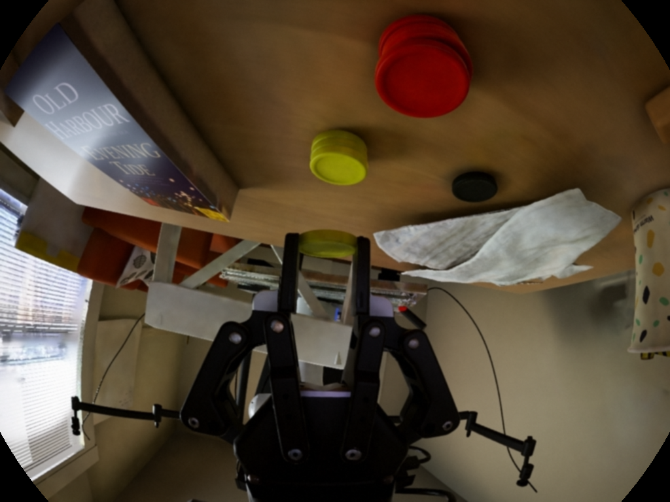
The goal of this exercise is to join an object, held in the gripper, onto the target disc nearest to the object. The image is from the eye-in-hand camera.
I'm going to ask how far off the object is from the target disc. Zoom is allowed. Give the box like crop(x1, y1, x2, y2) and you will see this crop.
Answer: crop(220, 140, 400, 320)
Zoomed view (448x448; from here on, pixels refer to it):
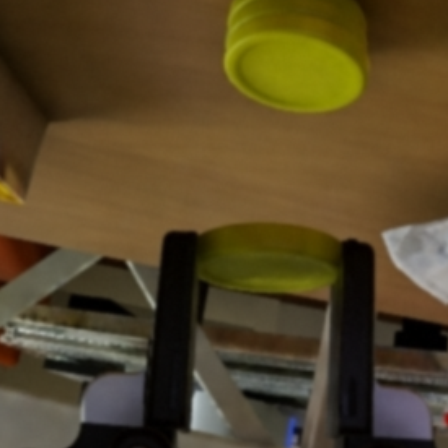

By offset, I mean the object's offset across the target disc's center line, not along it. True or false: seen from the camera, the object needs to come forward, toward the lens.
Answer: True

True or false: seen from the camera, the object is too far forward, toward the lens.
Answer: False

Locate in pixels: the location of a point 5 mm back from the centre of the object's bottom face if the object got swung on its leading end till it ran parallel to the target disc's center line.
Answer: [264, 270]

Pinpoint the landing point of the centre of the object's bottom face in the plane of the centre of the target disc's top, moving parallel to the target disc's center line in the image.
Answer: [294, 90]

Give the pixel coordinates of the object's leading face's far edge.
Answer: [265, 269]

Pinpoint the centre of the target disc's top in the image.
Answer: [295, 76]

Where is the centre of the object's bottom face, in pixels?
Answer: [268, 247]

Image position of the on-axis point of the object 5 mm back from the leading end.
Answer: [267, 271]

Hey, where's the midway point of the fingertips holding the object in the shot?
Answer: [269, 250]

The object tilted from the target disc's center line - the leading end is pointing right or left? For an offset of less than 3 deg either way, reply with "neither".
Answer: left

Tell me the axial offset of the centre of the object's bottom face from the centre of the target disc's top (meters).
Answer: 0.0383 m
